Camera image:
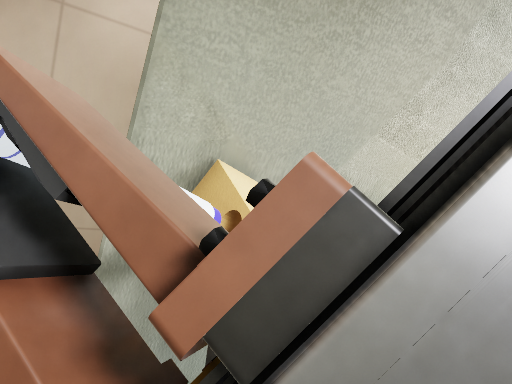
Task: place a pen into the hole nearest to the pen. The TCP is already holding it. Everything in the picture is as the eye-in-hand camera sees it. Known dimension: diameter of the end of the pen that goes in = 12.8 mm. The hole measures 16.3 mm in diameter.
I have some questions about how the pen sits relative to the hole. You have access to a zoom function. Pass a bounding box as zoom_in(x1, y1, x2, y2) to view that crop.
zoom_in(160, 180, 260, 280)
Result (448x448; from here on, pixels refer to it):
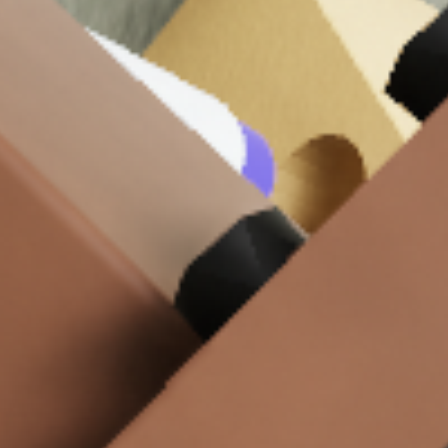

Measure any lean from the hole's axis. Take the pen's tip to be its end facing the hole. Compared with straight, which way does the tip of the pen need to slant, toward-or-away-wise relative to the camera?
Toward the camera

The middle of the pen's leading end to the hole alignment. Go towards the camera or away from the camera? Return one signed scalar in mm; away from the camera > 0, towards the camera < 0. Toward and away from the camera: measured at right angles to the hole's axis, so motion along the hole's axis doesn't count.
-2

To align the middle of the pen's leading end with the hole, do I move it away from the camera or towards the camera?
towards
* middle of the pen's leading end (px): (225, 179)
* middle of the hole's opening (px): (309, 210)
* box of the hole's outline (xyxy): [254, 133, 366, 289]
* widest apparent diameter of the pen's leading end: 115 px
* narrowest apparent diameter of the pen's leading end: 98 px
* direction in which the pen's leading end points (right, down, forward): [0.36, 0.29, 0.88]
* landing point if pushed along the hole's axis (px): (295, 210)
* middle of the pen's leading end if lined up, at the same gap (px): (239, 179)
